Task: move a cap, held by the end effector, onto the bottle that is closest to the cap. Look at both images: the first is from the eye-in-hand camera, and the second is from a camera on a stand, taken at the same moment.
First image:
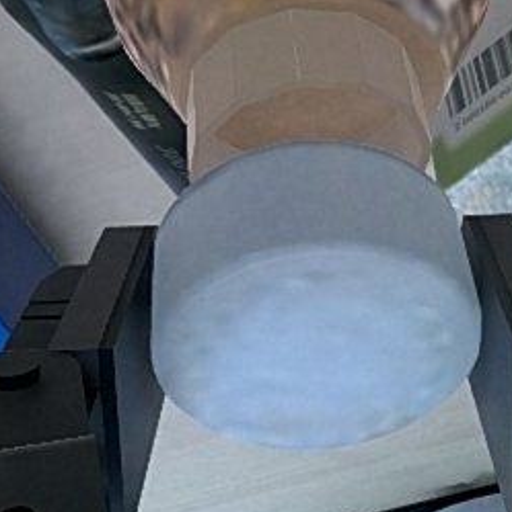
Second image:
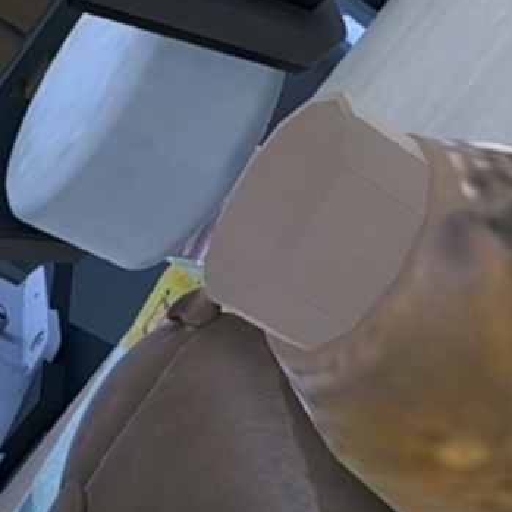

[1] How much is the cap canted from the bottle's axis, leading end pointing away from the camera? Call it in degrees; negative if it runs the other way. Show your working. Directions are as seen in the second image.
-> Leading end at (198, 132)
10 mm back along its center line: (133, 96)
If it were straight, that would be at (134, 92)
The difference has a component of 1.3 px towards the camera
At about 1.73 px/mm, that's 1.3 / 1.73 = 0.8 mm
Its rear end leans asin(0.8 / 10) = 5° that way, so its leading end points away from the camera
So: 5
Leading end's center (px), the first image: (306, 248)
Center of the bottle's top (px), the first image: (311, 165)
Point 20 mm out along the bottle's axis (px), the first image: (325, 288)
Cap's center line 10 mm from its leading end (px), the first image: (313, 311)
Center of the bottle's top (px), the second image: (273, 192)
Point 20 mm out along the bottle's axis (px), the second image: (151, 116)
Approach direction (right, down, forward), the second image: [0.76, 0.53, 0.37]
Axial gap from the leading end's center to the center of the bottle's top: 13.8 mm
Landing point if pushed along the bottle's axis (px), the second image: (282, 185)
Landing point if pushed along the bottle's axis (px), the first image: (297, 165)
